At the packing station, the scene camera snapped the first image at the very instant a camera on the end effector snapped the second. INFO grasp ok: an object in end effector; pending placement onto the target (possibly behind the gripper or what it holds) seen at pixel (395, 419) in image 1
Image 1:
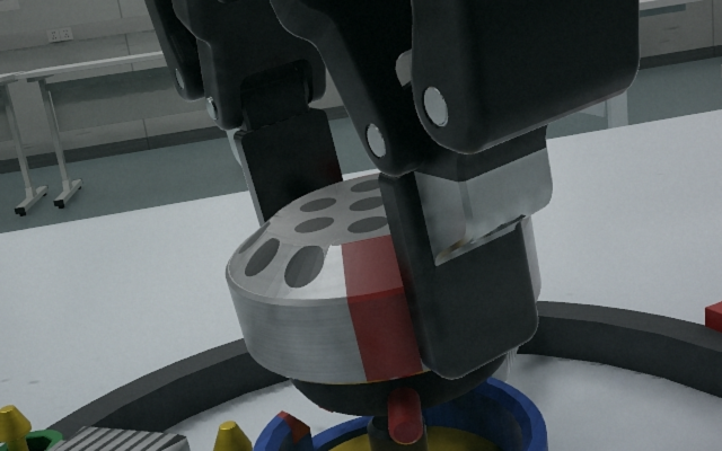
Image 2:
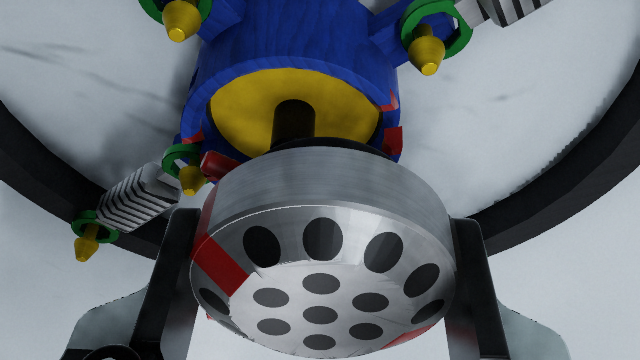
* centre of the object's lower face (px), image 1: (402, 353)
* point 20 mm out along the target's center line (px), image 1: (382, 329)
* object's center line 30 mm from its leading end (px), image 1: (373, 226)
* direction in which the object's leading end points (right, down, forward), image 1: [0.21, 0.92, 0.33]
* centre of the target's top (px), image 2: (291, 155)
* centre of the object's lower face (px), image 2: (326, 201)
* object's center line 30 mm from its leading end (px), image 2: (321, 295)
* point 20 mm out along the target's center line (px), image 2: (286, 216)
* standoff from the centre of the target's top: 8 mm
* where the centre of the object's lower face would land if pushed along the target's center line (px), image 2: (326, 177)
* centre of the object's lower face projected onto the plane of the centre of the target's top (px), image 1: (406, 387)
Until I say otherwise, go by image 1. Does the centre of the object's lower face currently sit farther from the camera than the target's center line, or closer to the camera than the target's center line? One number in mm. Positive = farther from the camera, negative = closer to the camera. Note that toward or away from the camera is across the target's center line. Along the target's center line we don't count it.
13
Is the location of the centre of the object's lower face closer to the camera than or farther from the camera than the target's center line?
farther
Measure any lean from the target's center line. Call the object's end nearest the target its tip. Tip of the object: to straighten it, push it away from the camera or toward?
Toward
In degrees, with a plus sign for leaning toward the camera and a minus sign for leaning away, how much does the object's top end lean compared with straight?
+4°
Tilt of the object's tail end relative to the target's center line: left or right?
left
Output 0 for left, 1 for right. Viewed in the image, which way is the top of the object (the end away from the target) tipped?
0
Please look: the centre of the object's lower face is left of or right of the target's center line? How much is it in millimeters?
right, 3 mm
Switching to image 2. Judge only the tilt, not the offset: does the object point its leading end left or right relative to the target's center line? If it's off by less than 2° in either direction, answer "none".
none
